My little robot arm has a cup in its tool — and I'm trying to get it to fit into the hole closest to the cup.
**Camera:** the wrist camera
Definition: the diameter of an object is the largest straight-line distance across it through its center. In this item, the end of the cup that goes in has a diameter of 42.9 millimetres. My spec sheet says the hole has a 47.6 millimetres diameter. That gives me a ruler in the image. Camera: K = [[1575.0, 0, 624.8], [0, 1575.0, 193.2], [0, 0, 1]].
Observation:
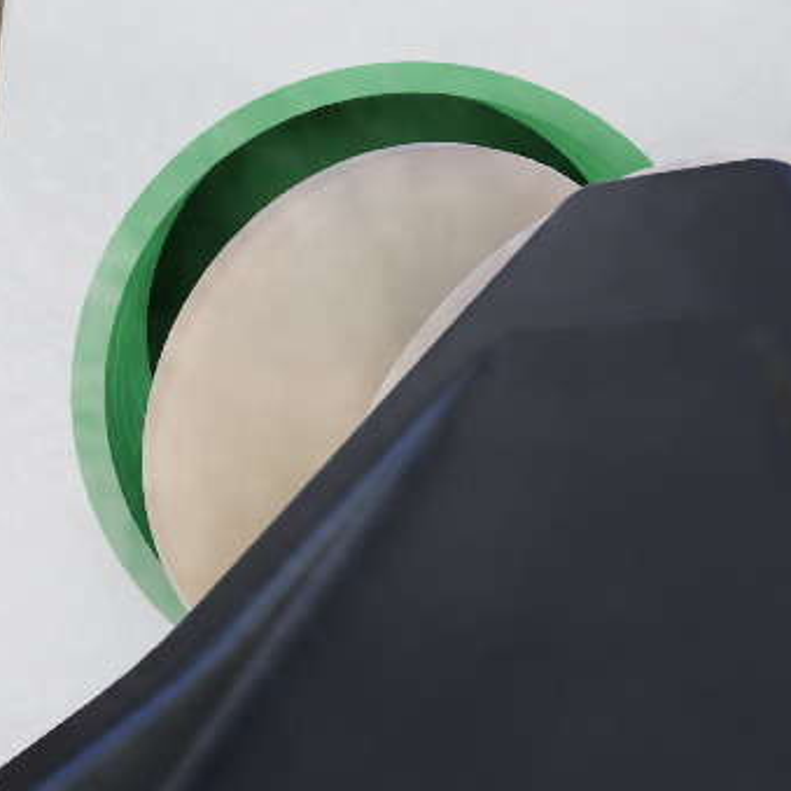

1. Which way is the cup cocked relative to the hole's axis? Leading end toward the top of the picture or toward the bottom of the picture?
Up
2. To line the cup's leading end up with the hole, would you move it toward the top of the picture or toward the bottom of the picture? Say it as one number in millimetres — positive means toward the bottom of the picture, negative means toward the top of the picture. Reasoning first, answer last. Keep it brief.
Leading end at [421, 420], hole at [417, 390]
Gap along the axis ≈ 9.9 mm
Pushed straight in, it lands at [413, 393]
Its miss has a component of 3.1 px toward the bottom of the picture
Scale that way ≈ 12.47 px/mm
Offset = 3.1 / 12.47 = 0.2 mm
Answer: -0.2
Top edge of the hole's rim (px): [414, 89]
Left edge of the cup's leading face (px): [139, 468]
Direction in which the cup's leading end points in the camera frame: [-0.56, -0.12, 0.82]
